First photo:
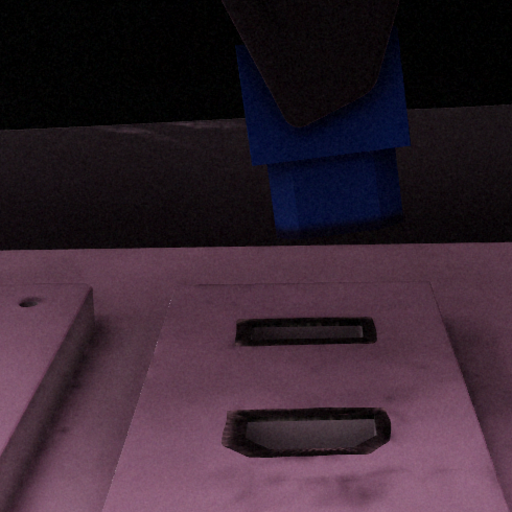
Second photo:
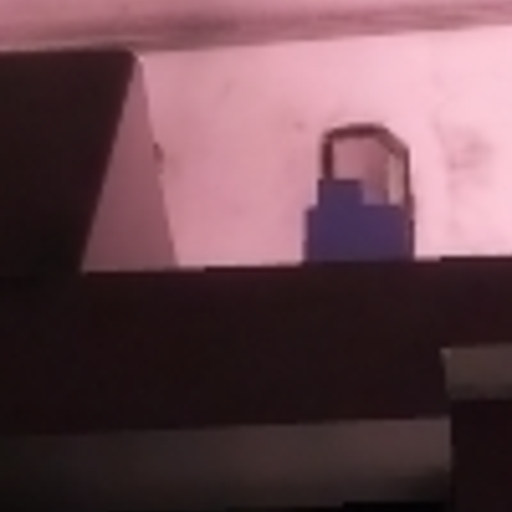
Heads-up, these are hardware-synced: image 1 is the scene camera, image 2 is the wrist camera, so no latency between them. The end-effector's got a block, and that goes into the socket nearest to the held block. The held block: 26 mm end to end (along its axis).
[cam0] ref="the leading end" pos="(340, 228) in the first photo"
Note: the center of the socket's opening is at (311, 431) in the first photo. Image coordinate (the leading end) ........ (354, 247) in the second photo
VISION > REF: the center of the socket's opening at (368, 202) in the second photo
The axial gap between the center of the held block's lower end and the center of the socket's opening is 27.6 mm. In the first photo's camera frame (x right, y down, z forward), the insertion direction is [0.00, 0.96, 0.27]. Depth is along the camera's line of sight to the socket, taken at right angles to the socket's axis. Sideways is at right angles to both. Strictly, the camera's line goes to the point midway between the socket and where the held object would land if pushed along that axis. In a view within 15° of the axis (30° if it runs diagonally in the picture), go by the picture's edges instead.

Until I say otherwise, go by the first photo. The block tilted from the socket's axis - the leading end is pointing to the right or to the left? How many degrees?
Right, 7°

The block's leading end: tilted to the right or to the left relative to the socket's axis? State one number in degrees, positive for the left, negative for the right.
-7

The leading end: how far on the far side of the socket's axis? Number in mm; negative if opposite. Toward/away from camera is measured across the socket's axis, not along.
+6.2

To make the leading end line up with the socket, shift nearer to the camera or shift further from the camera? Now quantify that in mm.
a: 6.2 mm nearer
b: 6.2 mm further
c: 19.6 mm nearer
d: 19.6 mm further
a

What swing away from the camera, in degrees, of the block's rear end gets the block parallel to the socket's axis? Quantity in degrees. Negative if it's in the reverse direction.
-7

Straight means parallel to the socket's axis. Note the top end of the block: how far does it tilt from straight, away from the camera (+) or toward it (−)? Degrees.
7°
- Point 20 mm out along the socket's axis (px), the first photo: (309, 296)
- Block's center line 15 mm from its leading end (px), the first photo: (326, 120)
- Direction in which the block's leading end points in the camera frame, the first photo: [0.12, 0.98, 0.16]
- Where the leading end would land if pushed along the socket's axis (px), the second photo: (326, 175)
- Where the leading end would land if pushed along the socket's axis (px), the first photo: (341, 411)
